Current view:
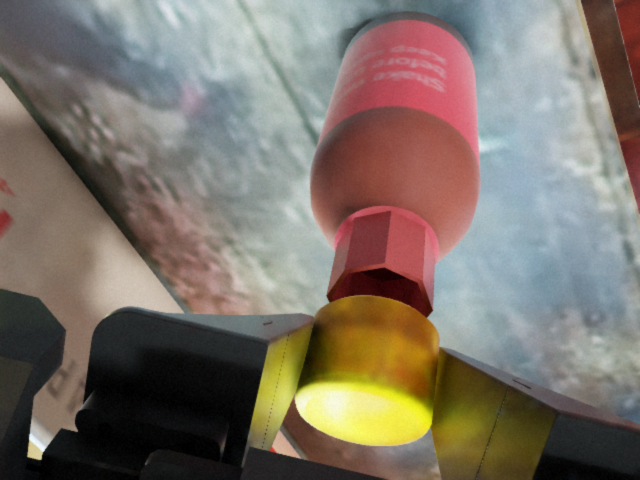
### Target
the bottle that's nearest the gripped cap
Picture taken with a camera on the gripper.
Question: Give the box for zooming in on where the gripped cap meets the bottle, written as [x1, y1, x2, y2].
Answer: [240, 160, 530, 450]
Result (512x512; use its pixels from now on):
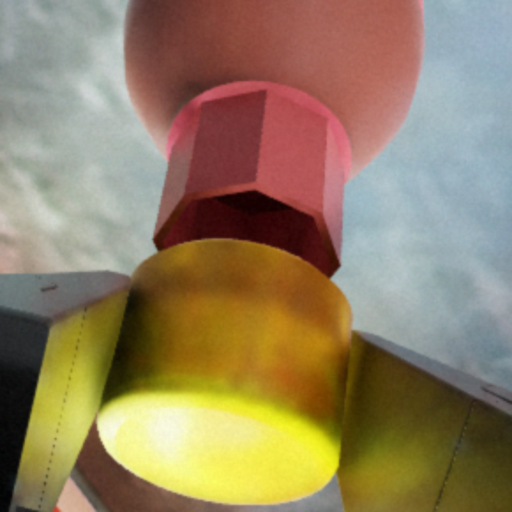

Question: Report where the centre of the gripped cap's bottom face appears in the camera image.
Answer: (240, 297)

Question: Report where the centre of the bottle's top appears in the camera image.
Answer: (246, 253)

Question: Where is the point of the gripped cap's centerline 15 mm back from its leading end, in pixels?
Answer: (226, 384)

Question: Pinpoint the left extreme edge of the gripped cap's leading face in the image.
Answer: (133, 279)

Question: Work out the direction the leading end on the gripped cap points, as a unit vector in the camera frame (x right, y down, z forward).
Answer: [0.19, -0.76, 0.62]

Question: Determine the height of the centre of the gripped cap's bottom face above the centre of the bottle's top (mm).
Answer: 5

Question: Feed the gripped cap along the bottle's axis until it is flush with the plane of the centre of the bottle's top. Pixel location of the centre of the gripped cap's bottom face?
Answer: (243, 272)

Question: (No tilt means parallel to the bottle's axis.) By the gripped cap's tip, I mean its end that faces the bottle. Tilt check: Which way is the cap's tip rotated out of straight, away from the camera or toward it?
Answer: The tip is rotated 12.2° toward the camera.

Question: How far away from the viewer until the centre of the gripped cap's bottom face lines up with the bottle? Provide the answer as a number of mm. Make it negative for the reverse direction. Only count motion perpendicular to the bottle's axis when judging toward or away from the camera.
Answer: -4

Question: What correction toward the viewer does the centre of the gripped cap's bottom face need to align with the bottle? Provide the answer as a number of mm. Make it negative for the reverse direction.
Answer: 4

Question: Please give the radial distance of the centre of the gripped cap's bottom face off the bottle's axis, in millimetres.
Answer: 4
